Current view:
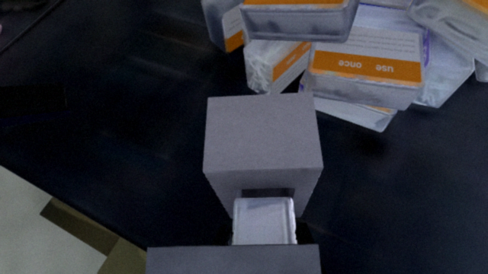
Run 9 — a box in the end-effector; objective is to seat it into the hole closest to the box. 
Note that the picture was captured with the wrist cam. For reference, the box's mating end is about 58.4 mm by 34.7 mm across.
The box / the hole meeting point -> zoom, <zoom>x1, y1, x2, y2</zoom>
<zoom>200, 130, 330, 260</zoom>
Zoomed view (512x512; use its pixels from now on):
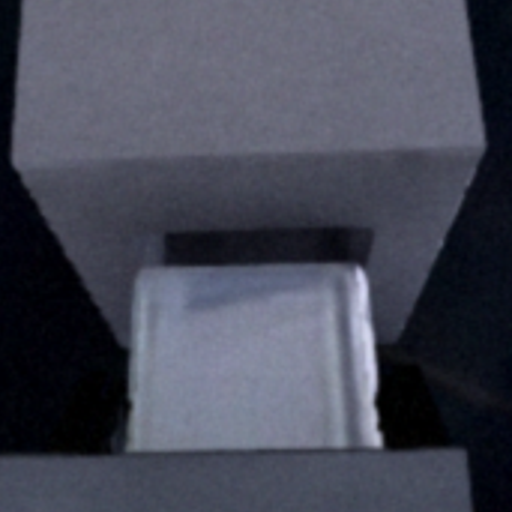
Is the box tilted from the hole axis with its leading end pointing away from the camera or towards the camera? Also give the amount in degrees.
away, 13°
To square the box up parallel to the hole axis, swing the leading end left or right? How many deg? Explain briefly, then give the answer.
Leading end at (256,336)
10 mm back along its center line: (258,395)
If it were straight, that would be at (259,399)
The difference has a component of 0.5 px left
At about 6.19 px/mm, that's 0.5 / 6.19 = 0.1 mm
Its tail end leans asin(0.1 / 10) = 1° that way, so its leading end points right
Final answer: left, 1°
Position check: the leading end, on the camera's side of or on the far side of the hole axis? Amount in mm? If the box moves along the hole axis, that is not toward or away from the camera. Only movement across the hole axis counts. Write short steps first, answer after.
Leading end at (256,336), hole at (255,282)
Gap along the axis ≈ 9.8 mm
Pushed straight in, it lands at (254,279)
Its miss has a component of 3.4 px towards the camera
Scale that way ≈ 1.53 px/mm
Offset = 3.4 / 1.53 = 2.2 mm
Final answer: camera's side, 2.2 mm
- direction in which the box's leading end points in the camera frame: [0.02, -0.75, 0.66]
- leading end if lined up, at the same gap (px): (257,339)
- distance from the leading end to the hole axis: 2.2 mm
